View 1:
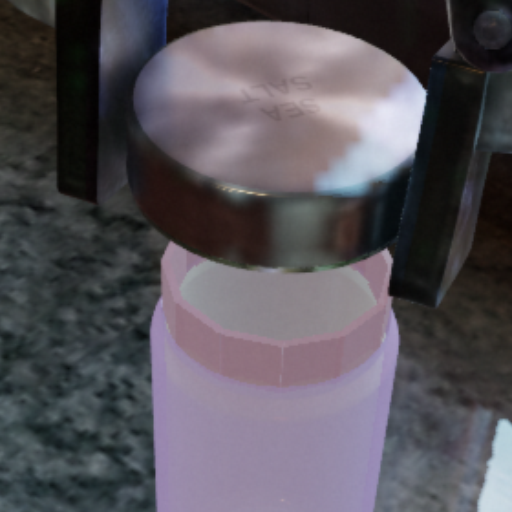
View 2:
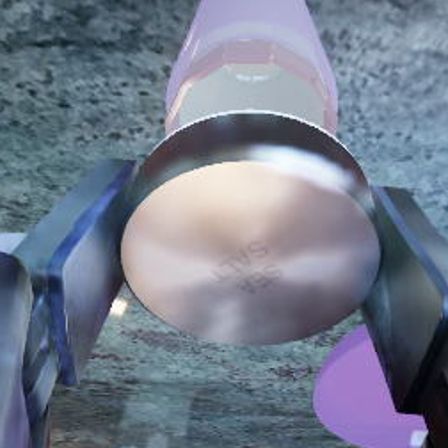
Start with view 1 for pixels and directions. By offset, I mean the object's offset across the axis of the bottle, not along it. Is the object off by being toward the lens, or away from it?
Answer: Toward the lens, 4.5 mm.
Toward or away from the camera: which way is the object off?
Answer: Toward the camera
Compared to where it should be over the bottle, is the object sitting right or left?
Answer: left
